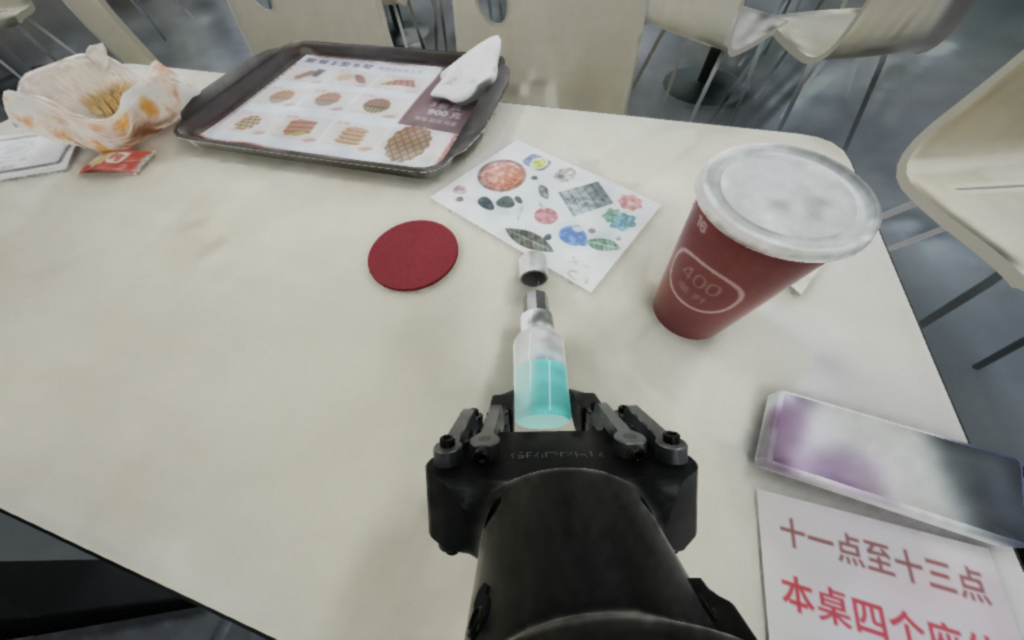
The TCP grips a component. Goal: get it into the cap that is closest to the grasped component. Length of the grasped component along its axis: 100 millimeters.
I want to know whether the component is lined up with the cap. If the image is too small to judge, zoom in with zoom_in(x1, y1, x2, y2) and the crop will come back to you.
zoom_in(420, 220, 610, 410)
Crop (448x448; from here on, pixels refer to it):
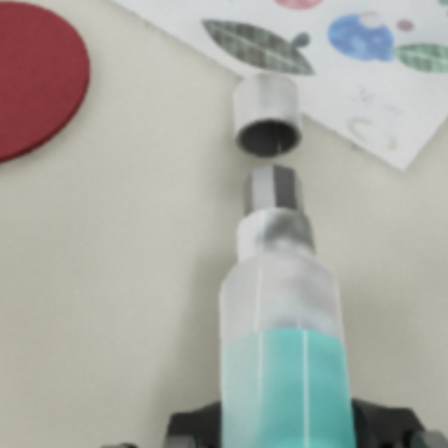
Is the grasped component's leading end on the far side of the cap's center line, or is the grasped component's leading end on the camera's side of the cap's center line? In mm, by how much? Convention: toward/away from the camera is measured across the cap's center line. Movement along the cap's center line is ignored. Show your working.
Leading end at (272, 182), cap at (268, 138)
Gap along the axis ≈ 28.2 mm
Pushed straight in, it lands at (268, 117)
Its miss has a component of 21.6 px towards the camera
Scale that way ≈ 1.67 px/mm
Offset = 21.6 / 1.67 = 12.9 mm
Final answer: Camera's side, 12.9 mm
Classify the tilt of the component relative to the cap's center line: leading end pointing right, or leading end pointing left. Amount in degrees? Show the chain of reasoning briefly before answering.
Leading end at (272, 182)
50 mm back along its center line: (280, 311)
If it were straight, that would be at (279, 317)
The difference has a component of 1.0 px right
At about 3.27 px/mm, that's 1.0 / 3.27 = 0.3 mm
Its tail end leans asin(0.3 / 50) = 0° that way
Final answer: 0°
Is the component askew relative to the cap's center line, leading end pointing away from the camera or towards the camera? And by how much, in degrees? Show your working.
If it were straight, the component would be seen about 57° from end-on
It's seen about 52° from end-on
Its tail end leans 57 - 52 = 5° towards the camera, so its leading end points away from the camera
Final answer: Away, 5°
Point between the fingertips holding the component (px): (283, 404)
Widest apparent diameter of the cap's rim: 57 px
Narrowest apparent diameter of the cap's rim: 34 px
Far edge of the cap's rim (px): (269, 155)
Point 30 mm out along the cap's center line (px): (272, 206)
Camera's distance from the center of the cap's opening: 28.5 cm
